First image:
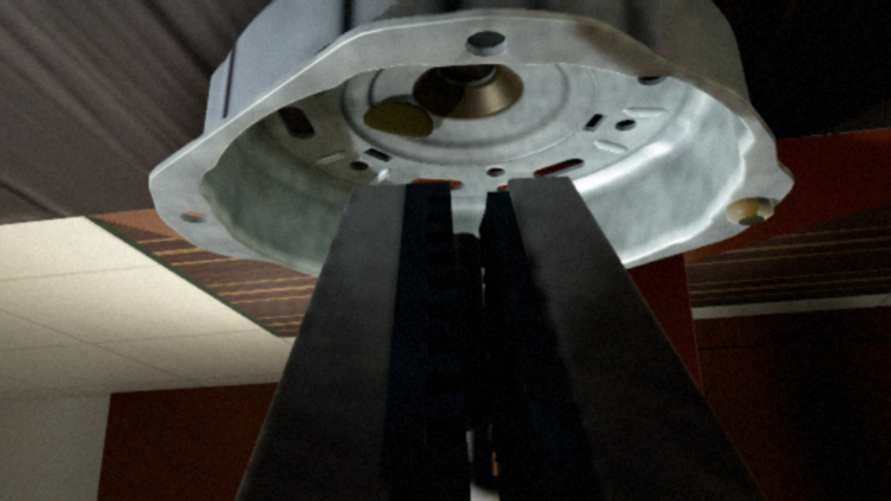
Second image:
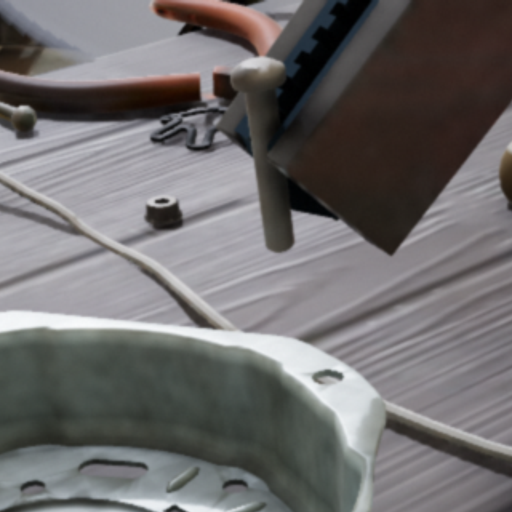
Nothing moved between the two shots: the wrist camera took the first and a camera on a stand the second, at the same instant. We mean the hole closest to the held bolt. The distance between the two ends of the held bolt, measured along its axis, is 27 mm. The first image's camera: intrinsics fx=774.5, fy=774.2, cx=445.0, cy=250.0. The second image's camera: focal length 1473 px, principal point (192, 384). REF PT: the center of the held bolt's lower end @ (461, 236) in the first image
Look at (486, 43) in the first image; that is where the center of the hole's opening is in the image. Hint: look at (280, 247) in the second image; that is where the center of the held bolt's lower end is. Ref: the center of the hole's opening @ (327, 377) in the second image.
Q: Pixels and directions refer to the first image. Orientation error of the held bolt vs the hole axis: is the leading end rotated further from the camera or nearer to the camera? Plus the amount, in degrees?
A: nearer, 5°
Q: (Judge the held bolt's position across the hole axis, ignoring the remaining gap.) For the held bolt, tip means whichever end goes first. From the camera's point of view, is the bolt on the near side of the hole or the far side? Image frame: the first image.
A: The far side.
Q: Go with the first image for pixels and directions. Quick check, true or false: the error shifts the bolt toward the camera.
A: False
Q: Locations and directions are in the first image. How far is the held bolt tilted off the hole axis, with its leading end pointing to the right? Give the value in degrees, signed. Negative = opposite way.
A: -1
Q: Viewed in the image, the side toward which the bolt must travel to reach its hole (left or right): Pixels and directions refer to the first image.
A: Right
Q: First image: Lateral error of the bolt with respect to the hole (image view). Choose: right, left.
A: Left
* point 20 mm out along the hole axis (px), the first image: (494, 209)
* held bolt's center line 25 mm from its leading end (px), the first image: (473, 479)
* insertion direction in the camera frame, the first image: [-0.02, -0.93, 0.36]
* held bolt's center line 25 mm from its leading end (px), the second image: (258, 80)
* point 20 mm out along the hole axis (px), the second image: (324, 252)
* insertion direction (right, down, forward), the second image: [0.07, 0.88, 0.48]
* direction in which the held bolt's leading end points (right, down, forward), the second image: [0.15, 0.84, 0.53]
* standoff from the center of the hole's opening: 20.8 mm
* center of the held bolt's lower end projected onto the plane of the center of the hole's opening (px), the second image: (286, 377)
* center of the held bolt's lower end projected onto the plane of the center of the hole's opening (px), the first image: (455, 71)
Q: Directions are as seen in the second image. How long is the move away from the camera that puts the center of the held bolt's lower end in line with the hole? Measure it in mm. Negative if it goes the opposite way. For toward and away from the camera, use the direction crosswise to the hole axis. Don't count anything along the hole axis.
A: -0.5
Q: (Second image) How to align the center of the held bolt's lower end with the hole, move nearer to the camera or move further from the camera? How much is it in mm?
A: nearer, 0.5 mm
